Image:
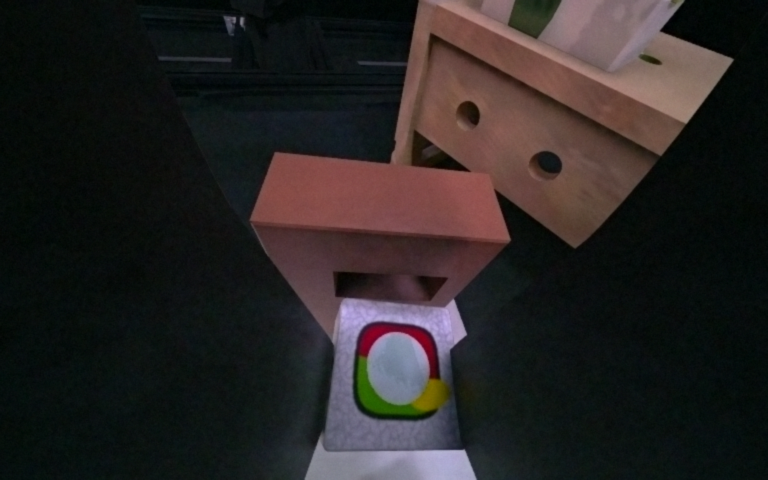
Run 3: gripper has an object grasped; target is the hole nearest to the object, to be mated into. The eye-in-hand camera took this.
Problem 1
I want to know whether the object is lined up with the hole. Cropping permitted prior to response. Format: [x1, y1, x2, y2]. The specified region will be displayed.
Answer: [250, 190, 540, 480]
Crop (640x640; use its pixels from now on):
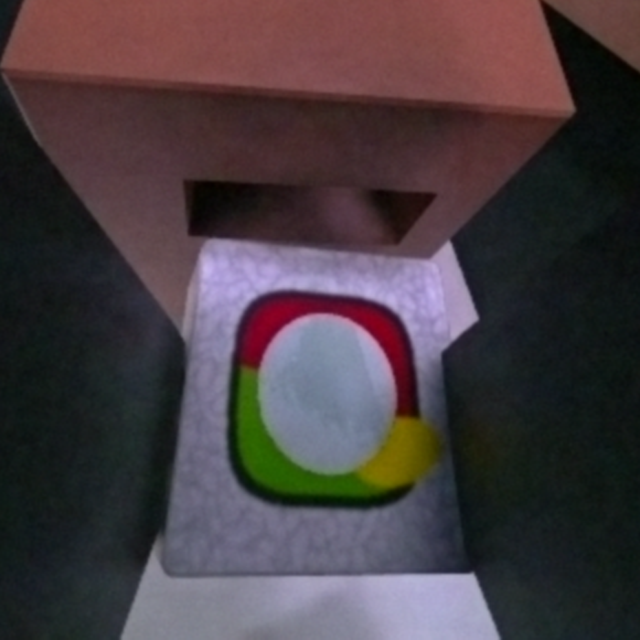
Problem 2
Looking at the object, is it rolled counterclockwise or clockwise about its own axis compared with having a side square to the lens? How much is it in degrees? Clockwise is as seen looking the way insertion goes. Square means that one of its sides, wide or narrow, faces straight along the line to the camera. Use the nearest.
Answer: 15.5 degrees clockwise
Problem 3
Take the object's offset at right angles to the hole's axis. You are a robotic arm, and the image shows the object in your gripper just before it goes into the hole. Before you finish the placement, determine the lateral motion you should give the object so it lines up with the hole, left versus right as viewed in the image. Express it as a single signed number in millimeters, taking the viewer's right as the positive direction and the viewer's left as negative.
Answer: -0.7 mm
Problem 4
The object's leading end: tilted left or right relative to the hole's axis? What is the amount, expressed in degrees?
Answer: 0.5 degrees right
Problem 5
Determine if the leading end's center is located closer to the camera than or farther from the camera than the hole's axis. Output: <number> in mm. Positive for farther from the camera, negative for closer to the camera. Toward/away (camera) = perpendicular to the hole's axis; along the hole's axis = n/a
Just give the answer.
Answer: 3.5
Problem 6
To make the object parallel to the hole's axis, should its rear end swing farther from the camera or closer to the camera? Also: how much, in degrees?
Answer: 0.8 degrees farther
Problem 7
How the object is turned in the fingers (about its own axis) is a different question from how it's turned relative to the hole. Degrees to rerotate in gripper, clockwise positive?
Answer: -13.1°
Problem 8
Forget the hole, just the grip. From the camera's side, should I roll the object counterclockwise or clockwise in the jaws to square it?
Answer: counterclockwise
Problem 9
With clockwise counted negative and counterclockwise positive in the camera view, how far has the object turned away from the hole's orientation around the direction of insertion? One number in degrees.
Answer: -7.1°
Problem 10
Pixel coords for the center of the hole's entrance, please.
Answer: [303, 216]
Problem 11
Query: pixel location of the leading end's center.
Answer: [307, 270]
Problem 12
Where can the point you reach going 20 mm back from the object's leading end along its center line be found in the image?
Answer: [308, 411]
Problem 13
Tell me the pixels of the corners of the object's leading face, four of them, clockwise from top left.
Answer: [203, 235], [440, 259], [387, 298], [189, 281]
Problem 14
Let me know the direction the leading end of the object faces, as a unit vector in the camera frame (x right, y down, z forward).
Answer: [0.01, -0.83, 0.56]
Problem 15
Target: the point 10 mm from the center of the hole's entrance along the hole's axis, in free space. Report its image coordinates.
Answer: [303, 277]
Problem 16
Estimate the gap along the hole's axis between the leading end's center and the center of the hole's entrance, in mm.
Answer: 7.9
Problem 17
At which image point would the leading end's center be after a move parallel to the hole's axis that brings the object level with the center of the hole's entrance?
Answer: [307, 224]
